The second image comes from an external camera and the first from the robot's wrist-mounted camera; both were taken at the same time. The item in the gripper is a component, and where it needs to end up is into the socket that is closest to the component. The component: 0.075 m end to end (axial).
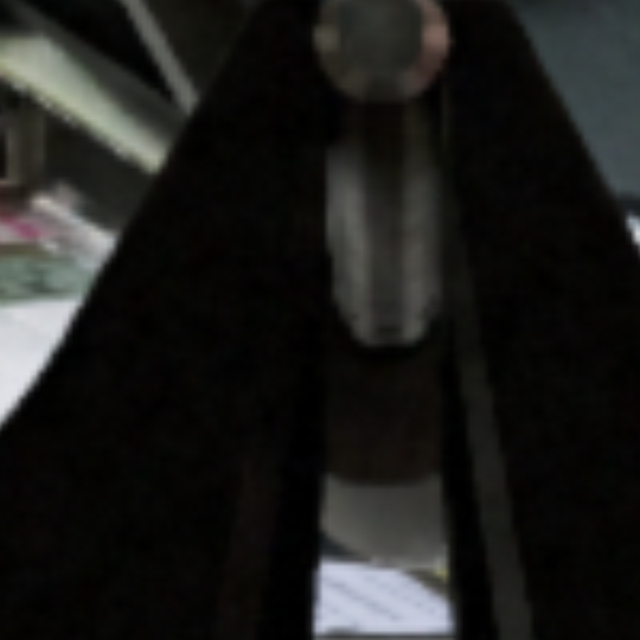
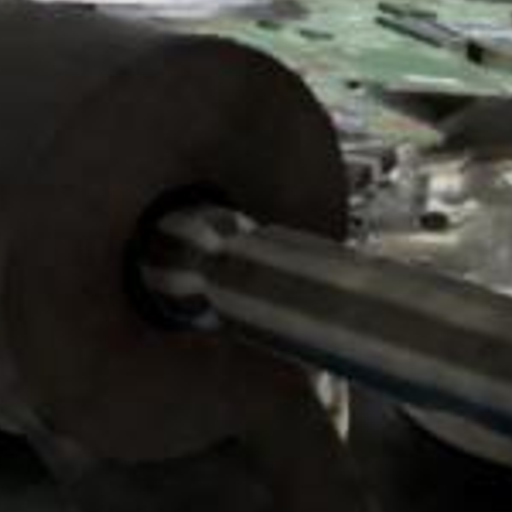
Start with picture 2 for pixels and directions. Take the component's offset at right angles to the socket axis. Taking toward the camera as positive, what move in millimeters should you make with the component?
-1 mm
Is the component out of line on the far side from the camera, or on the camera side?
On the camera side, 1 mm.
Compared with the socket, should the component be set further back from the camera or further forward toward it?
Further back
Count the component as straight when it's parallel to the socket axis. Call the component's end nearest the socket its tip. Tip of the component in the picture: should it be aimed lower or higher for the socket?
higher
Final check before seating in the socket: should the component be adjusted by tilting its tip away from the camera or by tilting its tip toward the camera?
It should be adjusted by tilting its tip 5° toward the camera.
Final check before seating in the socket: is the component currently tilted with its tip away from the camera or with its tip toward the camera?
It is tilted with its tip 5° away from the camera.
